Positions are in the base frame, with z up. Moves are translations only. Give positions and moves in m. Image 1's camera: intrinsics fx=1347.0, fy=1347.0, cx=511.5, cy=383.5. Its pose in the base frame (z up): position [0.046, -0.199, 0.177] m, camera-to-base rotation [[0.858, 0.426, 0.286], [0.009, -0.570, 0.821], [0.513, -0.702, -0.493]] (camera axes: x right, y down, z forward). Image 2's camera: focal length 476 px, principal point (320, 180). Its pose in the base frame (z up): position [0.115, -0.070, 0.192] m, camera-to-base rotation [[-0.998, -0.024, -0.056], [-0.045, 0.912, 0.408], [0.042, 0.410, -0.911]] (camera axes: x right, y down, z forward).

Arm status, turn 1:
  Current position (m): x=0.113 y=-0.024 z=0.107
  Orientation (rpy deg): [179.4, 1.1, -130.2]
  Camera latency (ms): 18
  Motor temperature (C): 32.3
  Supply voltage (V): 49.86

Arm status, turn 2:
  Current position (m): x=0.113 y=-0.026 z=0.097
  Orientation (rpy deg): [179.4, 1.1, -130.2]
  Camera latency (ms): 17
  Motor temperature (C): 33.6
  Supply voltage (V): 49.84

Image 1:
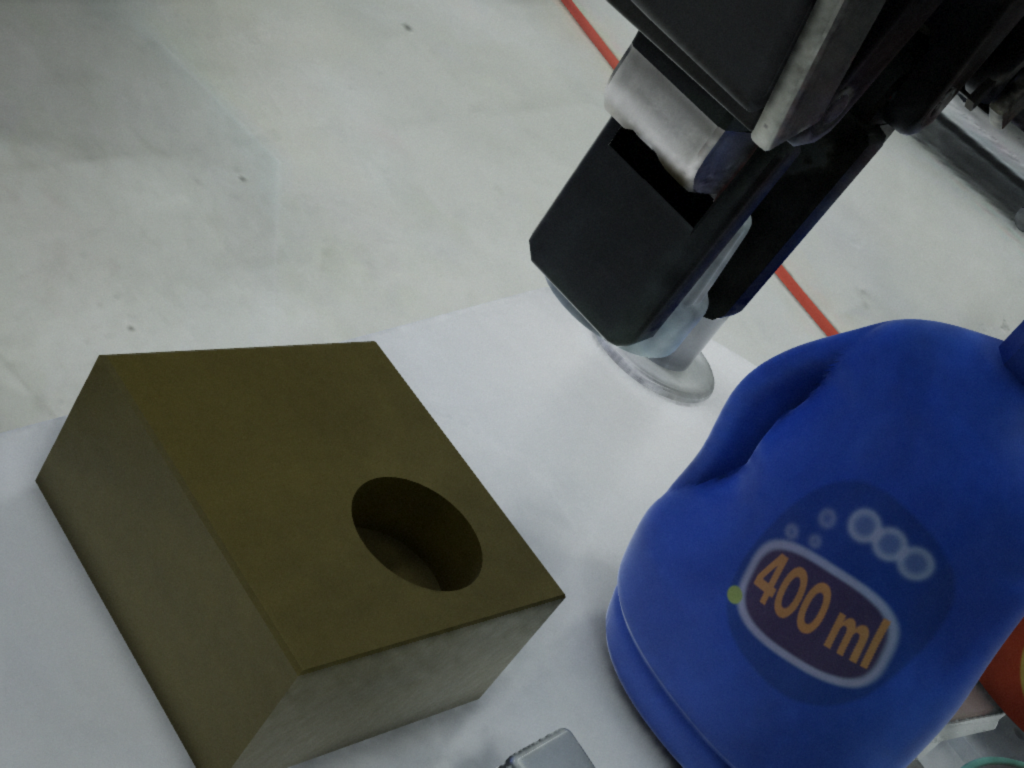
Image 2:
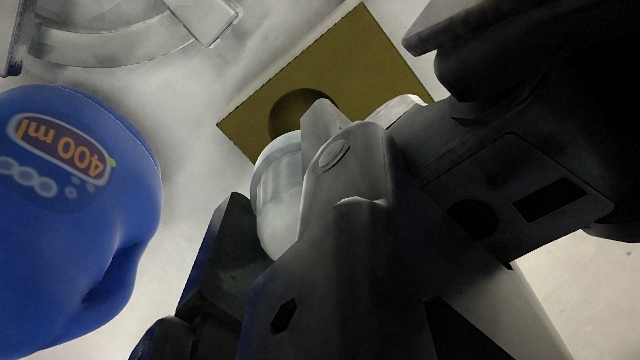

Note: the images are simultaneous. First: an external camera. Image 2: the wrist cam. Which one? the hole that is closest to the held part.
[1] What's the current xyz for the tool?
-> x=0.113 y=-0.026 z=0.097
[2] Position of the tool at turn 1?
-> x=0.113 y=-0.024 z=0.107
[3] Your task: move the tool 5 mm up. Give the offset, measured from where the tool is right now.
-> x=0.000 y=0.000 z=0.005
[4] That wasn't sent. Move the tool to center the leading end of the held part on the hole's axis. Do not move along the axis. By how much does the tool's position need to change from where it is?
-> x=-0.001 y=0.006 z=0.000
